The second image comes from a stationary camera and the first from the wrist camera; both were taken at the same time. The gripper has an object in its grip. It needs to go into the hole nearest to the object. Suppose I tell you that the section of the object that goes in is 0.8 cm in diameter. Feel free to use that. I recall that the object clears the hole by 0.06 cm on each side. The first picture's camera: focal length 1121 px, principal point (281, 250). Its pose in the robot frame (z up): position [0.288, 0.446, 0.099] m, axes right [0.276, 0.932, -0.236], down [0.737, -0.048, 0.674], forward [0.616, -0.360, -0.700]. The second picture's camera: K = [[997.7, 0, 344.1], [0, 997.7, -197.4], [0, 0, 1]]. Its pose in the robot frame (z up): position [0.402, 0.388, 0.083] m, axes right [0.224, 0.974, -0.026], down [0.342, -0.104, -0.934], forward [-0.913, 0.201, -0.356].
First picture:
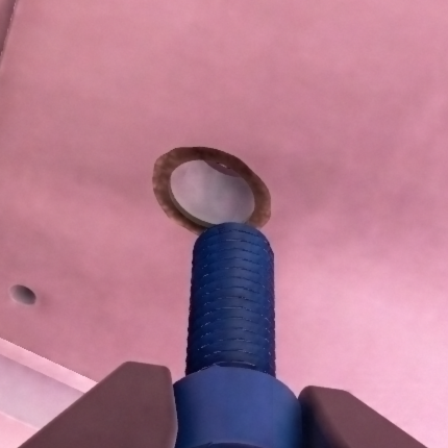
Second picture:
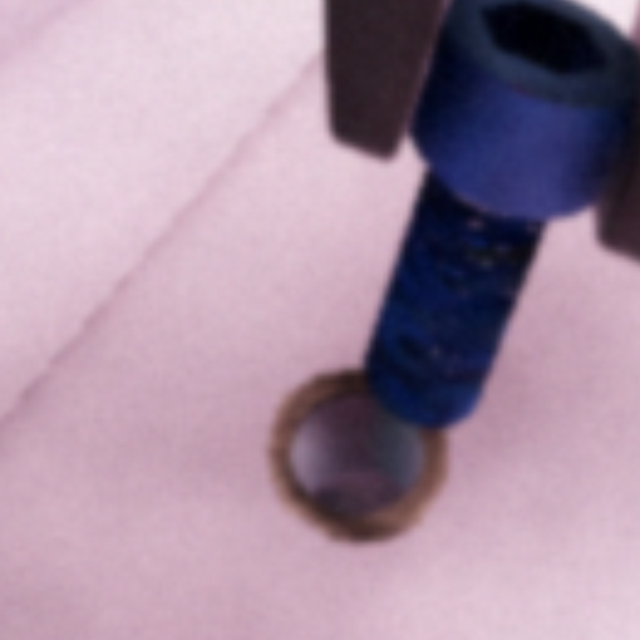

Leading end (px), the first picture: (233, 252)
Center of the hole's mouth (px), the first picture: (211, 195)
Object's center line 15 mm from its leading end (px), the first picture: (230, 368)
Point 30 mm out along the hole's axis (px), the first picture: (112, 420)
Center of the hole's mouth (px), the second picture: (357, 448)
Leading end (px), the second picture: (420, 377)
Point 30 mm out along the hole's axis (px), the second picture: (346, 96)
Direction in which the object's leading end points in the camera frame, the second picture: [-0.23, 0.91, 0.35]
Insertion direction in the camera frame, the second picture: [0.03, 0.93, 0.36]
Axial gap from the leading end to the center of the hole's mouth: 7.4 mm
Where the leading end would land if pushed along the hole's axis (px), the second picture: (420, 454)
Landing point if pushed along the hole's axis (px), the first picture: (252, 204)
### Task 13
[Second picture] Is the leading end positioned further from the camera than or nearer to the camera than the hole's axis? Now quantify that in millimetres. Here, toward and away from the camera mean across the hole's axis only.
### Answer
0.5 mm nearer
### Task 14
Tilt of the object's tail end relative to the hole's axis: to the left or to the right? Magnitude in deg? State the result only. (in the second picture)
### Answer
15° right
